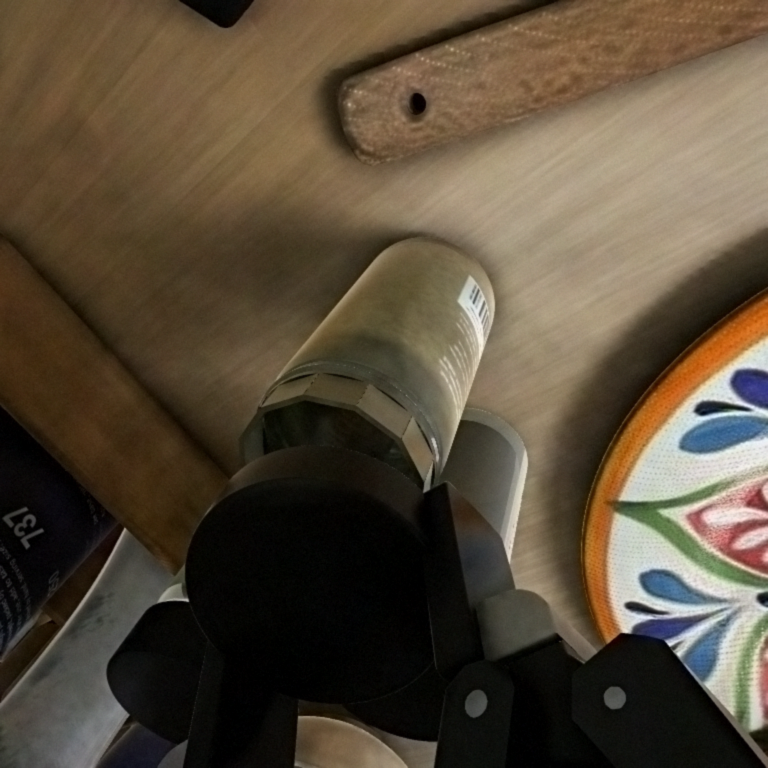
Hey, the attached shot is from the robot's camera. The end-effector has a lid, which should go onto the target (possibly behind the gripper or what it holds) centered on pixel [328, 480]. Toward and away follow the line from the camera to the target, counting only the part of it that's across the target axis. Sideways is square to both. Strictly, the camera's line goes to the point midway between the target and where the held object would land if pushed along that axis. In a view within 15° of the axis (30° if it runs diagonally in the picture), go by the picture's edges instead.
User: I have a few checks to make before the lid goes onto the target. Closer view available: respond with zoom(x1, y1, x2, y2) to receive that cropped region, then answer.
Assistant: zoom(190, 340, 590, 740)
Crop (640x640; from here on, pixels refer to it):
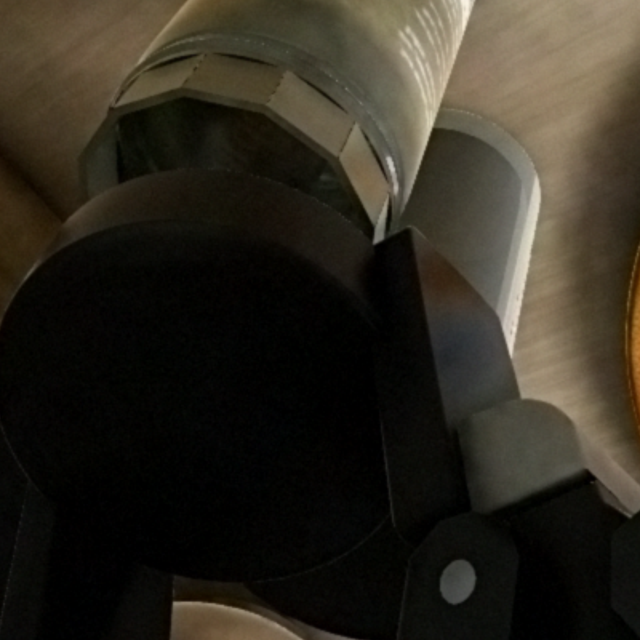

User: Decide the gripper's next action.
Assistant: Swing the lid's rear end 3 degrees left and 12 degrees away from the camera, pivoting on its leading end. Shift the lid 7.9 mm left. Then slide it straight on.
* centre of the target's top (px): (221,225)
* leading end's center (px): (222,349)
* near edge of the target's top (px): (277,112)
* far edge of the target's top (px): (173,320)
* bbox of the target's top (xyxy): [76, 89, 373, 344]
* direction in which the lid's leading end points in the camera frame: [0.15, -0.35, 0.92]
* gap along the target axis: 19.1 mm
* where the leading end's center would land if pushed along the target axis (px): (269,253)
